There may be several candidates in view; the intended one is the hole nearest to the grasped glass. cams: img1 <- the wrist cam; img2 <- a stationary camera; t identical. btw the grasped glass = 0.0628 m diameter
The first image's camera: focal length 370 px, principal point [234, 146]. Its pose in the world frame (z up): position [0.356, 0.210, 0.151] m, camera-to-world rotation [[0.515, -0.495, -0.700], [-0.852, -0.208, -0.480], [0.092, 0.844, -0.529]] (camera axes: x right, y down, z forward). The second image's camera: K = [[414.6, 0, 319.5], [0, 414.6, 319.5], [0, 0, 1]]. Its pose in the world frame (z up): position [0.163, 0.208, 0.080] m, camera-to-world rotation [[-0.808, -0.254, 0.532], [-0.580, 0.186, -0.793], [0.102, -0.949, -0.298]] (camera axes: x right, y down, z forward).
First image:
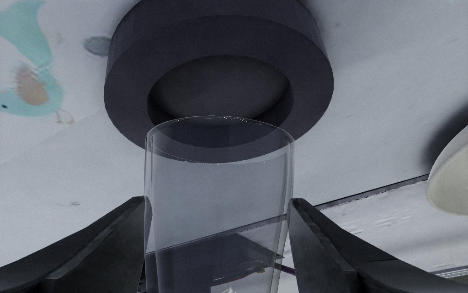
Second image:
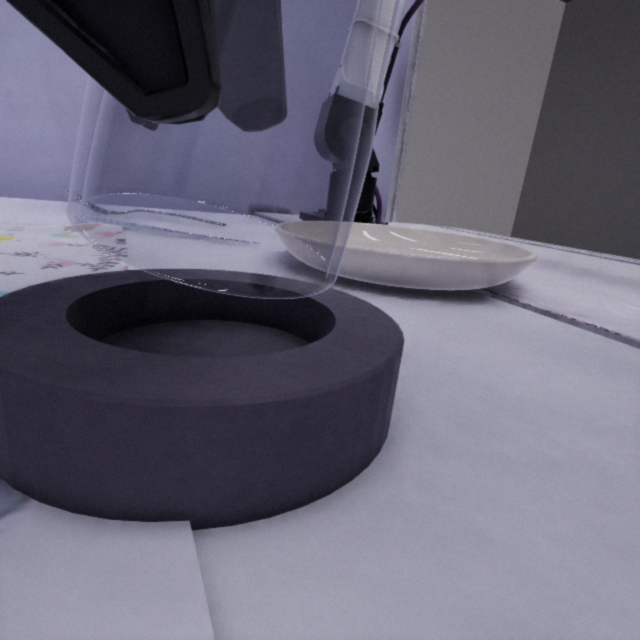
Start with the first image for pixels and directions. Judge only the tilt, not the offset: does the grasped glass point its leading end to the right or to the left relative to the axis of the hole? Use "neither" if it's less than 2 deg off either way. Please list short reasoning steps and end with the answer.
Leading end at [221, 144]
50 mm back along its center line: [215, 267]
If it were straight, that would be at [231, 262]
The difference has a component of 17.1 px to the left
At about 2.71 px/mm, that's 17.1 / 2.71 = 6.3 mm
Its tail end leans asin(6.3 / 50) = 7° that way, so its leading end points to the right
So: right
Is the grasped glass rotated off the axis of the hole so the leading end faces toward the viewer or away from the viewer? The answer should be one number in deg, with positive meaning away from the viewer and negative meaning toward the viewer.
-13
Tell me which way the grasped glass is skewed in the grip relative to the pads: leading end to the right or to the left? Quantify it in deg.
2 deg right
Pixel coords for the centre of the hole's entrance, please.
[221, 108]
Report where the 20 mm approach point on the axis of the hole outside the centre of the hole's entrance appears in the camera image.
[225, 146]
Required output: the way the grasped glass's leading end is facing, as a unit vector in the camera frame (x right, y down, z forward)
[0.03, -0.95, 0.32]
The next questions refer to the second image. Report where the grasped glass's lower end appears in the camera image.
[215, 238]
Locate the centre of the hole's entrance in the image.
[211, 307]
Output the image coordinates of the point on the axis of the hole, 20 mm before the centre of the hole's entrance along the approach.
[213, 230]
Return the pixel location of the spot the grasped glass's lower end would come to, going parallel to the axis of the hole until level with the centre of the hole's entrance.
[213, 309]
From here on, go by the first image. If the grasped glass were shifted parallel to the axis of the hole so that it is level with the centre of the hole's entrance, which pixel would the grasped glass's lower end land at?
[218, 110]
